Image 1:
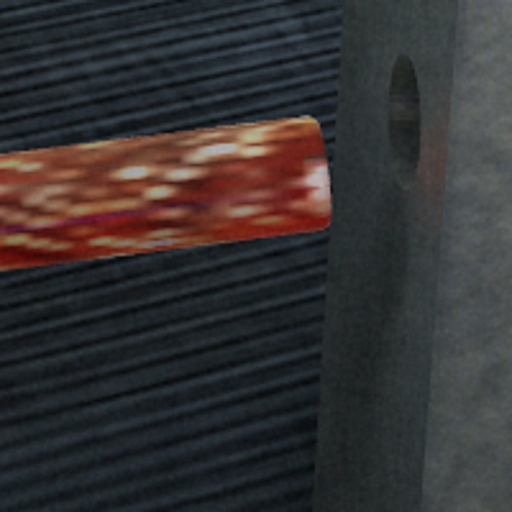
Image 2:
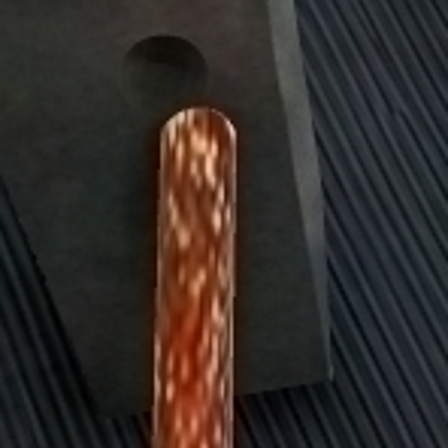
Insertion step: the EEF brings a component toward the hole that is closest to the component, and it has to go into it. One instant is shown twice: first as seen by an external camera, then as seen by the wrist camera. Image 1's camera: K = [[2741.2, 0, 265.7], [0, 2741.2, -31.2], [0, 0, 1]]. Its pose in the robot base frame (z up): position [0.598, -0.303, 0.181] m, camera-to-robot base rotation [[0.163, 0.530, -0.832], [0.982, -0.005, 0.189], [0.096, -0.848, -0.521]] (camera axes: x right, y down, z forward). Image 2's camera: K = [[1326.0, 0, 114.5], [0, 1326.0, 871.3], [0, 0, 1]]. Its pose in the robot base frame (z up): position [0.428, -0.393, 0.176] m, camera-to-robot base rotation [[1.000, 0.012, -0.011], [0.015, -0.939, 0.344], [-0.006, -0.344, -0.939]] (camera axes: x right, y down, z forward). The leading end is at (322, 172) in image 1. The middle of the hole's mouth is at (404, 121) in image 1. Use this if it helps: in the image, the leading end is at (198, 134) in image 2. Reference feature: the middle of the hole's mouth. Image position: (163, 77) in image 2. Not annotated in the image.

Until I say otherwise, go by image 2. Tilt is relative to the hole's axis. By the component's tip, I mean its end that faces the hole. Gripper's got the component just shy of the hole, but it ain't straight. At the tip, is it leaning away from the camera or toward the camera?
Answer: Toward

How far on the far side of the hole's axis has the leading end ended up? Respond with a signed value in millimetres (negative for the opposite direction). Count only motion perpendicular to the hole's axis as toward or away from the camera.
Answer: 2

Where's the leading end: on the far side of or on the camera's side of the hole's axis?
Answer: Far side

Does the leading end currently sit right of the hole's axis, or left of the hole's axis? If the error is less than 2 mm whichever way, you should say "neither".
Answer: Right
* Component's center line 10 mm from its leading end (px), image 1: (190, 188)
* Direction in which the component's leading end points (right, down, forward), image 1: [0.99, -0.12, 0.10]
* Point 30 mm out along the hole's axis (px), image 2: (162, 279)
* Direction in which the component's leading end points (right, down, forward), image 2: [0.03, -0.98, 0.21]
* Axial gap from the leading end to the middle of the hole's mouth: 7 mm
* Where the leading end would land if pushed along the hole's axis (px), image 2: (197, 90)
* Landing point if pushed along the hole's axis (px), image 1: (412, 170)
